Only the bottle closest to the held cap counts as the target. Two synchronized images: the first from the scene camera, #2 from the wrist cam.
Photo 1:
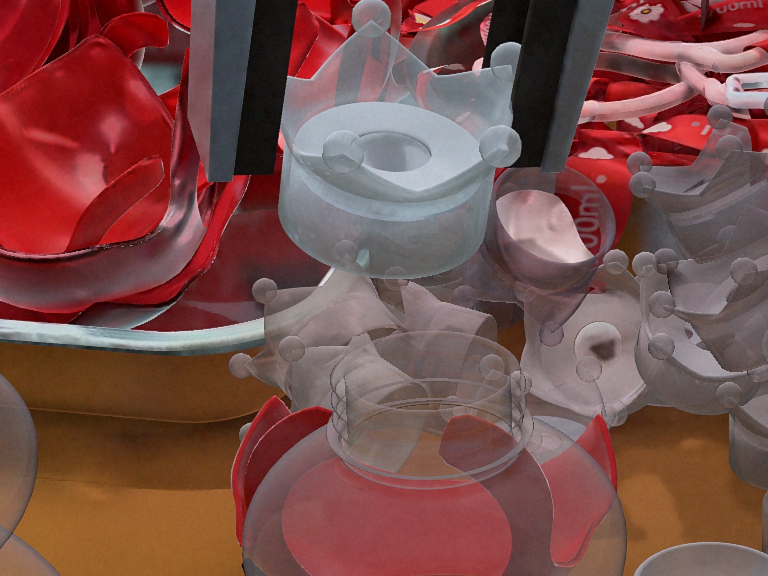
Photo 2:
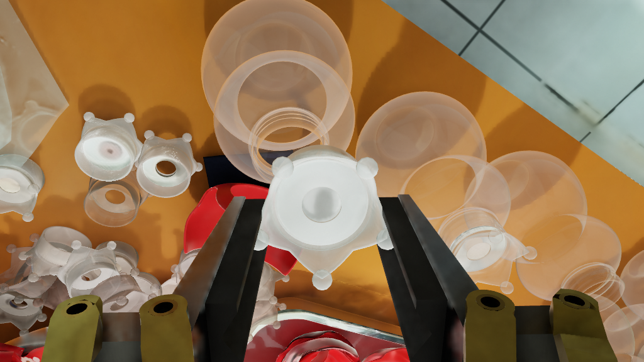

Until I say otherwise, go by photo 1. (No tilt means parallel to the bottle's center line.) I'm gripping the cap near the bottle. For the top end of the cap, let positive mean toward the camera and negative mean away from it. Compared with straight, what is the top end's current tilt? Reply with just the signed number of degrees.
12
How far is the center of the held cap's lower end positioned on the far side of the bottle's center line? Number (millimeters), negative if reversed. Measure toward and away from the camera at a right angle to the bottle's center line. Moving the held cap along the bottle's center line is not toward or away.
-7.2
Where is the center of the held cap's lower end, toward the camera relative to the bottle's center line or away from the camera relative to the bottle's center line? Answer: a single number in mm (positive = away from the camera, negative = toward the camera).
-7.2
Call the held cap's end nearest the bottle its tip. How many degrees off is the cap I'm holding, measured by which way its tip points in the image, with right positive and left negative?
-8°
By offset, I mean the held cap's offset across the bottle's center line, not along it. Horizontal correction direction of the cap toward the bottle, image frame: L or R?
R
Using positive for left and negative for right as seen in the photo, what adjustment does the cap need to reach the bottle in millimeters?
-7.0 mm
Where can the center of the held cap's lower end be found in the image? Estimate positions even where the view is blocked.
[382, 217]
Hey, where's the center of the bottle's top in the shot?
[425, 369]
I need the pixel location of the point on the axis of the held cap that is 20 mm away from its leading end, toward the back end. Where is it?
[393, 127]
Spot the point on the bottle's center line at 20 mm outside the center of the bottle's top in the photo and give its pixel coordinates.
[421, 275]
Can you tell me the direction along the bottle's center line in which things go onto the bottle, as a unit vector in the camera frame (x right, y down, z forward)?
[0.04, 0.91, 0.42]
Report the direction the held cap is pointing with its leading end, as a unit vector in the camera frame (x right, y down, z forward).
[-0.11, 0.79, 0.60]
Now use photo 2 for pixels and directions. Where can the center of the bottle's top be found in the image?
[292, 157]
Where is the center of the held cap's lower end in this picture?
[319, 190]
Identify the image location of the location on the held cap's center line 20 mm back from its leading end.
[322, 210]
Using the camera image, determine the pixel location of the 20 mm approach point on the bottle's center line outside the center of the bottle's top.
[295, 181]
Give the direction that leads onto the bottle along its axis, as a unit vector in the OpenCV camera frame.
[-0.14, -0.56, 0.82]
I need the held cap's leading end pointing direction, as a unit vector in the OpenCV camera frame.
[-0.05, -0.35, 0.94]
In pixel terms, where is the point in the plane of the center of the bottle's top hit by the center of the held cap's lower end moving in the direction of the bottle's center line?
[309, 146]
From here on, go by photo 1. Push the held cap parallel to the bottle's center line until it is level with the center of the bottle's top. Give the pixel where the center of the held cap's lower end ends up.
[390, 388]
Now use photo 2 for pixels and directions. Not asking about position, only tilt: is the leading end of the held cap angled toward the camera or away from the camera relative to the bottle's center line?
Away
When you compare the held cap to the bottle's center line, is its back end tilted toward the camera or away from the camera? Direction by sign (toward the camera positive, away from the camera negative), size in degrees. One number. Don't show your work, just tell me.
15
